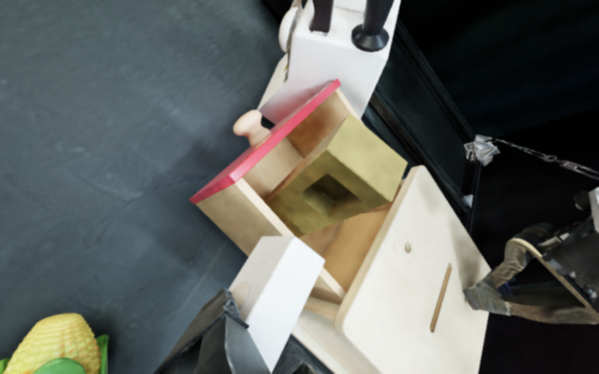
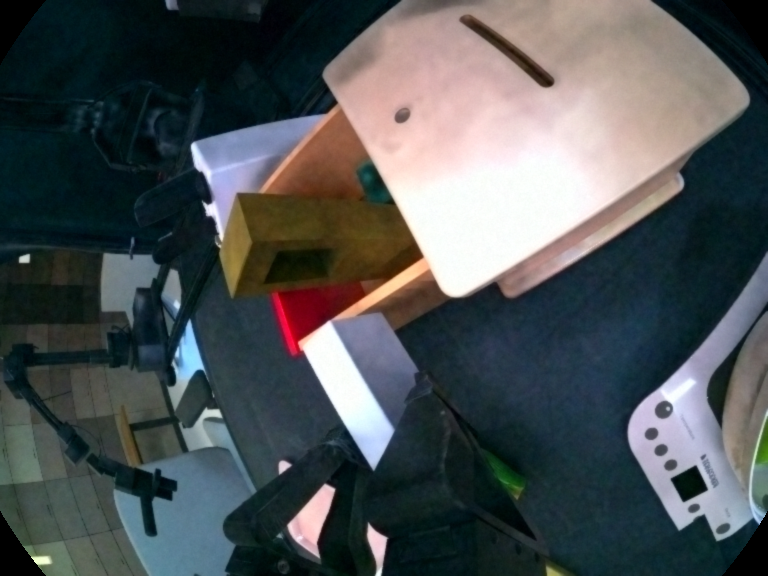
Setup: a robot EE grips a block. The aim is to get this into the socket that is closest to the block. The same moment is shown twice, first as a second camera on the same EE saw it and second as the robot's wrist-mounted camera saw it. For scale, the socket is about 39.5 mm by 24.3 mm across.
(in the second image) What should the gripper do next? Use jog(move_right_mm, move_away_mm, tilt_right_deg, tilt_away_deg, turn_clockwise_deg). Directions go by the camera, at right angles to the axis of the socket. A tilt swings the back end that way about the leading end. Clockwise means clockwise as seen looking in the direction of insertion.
jog(-2.4, -4.5, -3, 0, -12)
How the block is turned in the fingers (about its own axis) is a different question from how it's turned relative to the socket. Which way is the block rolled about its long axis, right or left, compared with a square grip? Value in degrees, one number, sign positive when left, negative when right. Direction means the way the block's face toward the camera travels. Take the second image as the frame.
+9
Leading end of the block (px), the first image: (291,246)
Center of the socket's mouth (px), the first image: (326,198)
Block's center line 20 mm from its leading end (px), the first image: (271,281)
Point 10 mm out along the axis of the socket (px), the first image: (319,211)
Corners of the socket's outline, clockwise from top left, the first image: (296,195), (327,172), (363,201), (326,218)
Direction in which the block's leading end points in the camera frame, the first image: [0.47, -0.76, 0.45]
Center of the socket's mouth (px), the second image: (307,265)
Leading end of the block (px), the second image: (343,328)
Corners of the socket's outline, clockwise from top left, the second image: (278,250), (351,247), (330,276), (262,284)
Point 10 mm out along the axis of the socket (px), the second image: (315,282)
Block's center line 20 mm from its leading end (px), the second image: (366,366)
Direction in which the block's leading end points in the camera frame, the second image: [-0.52, -0.79, 0.32]
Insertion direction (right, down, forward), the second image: [-0.47, -0.82, 0.33]
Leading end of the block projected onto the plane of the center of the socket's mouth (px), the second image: (314,267)
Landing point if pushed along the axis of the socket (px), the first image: (320,198)
